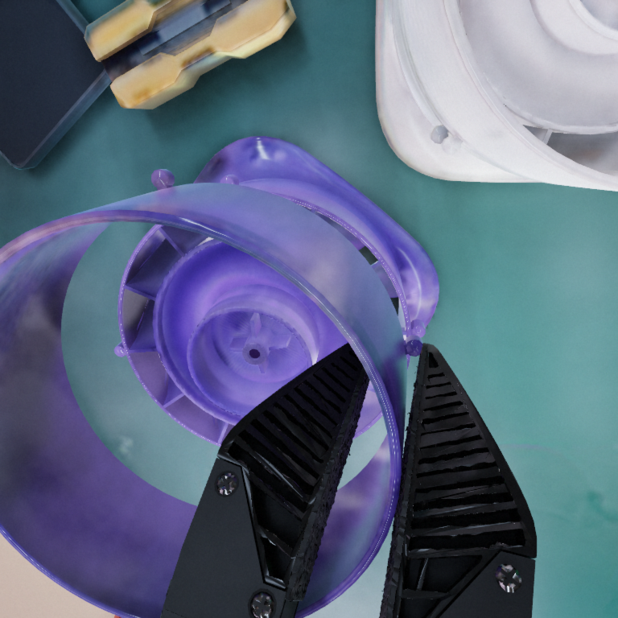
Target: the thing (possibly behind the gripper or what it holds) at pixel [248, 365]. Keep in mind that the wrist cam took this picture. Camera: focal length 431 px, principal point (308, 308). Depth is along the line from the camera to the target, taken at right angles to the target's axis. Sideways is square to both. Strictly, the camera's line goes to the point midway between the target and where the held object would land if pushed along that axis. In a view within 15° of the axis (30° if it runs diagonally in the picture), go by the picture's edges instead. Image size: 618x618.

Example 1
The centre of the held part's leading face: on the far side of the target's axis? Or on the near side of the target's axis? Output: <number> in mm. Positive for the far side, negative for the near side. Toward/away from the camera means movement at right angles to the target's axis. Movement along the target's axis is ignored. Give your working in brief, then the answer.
Leading end at (222, 370), target at (248, 365)
Gap along the axis ≈ 14.7 mm
Pushed straight on, it lands at (234, 350)
Its miss has a component of 7.7 px to the near side
Scale that way ≈ 2.18 px/mm
Offset = 7.7 / 2.18 = 3.5 mm
Answer: -3.5
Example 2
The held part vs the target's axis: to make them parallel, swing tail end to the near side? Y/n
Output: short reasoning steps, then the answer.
If it were straight, the held part would be seen about 37° from end-on
It's seen about 32° from end-on
Its tail end leans 37 - 32 = 5° to the near side, so its leading end points to the far side
Answer: no
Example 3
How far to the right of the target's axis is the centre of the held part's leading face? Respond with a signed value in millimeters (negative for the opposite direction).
-7.6
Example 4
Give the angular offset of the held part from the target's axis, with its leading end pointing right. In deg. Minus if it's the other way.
4
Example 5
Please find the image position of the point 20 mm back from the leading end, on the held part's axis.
(201, 398)
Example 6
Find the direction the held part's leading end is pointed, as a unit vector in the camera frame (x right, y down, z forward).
[0.14, -0.29, 0.95]
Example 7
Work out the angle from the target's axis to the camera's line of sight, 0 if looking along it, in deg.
35
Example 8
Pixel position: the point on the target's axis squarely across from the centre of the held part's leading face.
(238, 387)
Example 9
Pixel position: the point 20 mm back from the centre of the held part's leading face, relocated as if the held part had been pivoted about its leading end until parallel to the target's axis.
(202, 405)
